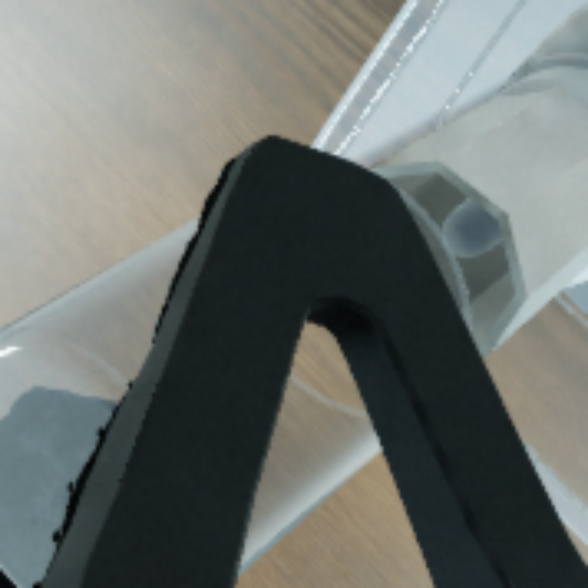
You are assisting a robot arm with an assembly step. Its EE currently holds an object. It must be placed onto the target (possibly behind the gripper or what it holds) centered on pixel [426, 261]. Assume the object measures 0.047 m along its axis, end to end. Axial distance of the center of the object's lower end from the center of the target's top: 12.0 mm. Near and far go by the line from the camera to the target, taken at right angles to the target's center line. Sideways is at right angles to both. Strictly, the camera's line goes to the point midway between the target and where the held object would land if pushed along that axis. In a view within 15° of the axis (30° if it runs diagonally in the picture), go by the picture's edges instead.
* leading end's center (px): (345, 291)
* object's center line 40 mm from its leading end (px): (108, 460)
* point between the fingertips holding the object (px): (186, 334)
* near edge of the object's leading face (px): (438, 226)
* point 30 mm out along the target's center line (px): (280, 364)
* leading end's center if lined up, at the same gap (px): (374, 298)
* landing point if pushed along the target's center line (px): (399, 255)

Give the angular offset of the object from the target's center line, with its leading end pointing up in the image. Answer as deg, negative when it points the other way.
1

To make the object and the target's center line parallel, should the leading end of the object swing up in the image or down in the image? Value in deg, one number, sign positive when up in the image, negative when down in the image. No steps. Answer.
-1

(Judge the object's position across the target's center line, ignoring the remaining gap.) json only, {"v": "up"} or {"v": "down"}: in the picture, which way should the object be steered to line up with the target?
{"v": "down"}

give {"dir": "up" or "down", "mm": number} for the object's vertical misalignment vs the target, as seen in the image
{"dir": "up", "mm": 2}

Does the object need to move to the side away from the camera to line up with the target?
No
